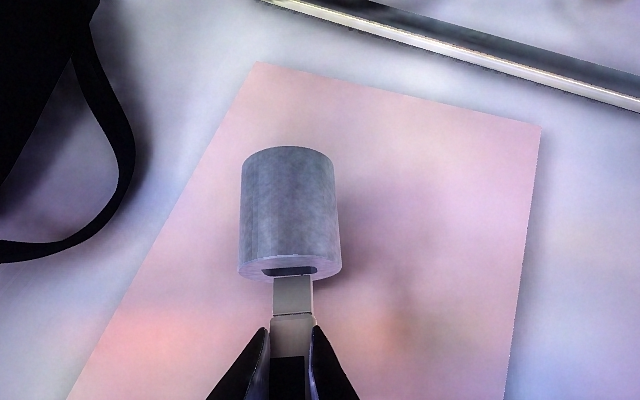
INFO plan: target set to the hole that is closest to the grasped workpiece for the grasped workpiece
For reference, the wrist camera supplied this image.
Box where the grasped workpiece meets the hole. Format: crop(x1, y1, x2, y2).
crop(180, 220, 360, 400)
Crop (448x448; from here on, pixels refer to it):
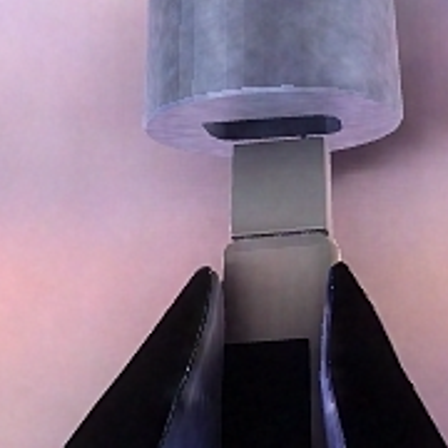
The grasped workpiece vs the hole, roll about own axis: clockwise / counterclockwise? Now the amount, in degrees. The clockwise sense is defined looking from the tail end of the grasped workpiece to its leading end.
4.2 deg counterclockwise
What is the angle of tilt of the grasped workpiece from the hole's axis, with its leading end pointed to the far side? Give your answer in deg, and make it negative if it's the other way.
8.4
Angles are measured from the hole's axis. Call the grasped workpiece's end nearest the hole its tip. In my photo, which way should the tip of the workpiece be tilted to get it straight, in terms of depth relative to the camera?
Toward the camera
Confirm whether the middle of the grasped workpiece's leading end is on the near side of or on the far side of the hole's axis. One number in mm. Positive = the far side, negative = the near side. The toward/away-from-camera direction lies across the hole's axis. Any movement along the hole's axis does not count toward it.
-0.4
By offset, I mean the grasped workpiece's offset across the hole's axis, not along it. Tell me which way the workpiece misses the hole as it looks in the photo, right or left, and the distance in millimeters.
Right, 0.8 millimeters
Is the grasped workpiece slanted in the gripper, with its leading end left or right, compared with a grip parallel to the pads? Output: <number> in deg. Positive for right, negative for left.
0.0
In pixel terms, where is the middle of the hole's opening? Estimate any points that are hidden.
[274, 128]
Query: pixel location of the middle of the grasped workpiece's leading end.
[281, 145]
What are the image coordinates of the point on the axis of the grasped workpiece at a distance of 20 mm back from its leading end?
[281, 308]
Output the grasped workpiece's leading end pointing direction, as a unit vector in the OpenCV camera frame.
[-0.04, -0.83, 0.55]
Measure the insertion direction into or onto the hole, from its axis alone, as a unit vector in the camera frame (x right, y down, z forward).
[-0.06, -0.90, 0.43]
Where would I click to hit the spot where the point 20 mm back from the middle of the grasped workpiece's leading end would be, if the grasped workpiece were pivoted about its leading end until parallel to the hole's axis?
[285, 311]
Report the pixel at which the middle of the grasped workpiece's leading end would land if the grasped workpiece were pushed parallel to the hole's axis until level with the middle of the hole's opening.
[281, 127]
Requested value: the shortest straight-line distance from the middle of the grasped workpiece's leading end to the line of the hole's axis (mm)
0.9
